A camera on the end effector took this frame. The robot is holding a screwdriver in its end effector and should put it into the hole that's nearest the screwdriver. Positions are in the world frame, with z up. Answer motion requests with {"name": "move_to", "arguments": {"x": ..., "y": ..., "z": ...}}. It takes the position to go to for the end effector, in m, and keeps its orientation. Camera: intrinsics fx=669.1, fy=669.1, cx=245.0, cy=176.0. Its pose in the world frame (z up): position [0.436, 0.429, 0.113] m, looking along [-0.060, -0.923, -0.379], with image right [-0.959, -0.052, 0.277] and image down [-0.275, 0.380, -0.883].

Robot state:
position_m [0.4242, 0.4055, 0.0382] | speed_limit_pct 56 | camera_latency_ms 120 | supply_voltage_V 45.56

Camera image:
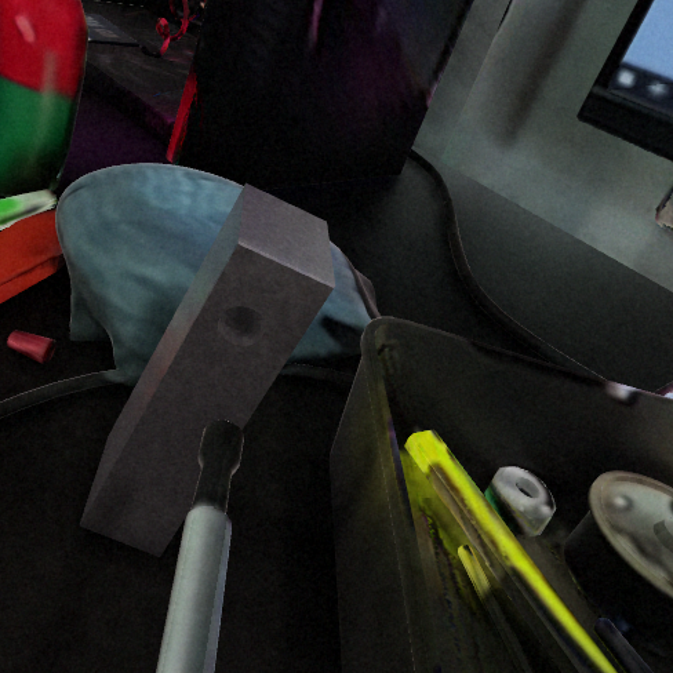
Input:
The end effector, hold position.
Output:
{"name": "move_to", "arguments": {"x": 0.4242, "y": 0.4055, "z": 0.0382}}
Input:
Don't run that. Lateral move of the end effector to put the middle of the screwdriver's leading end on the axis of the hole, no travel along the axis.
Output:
{"name": "move_to", "arguments": {"x": 0.4232, "y": 0.4055, "z": 0.0384}}
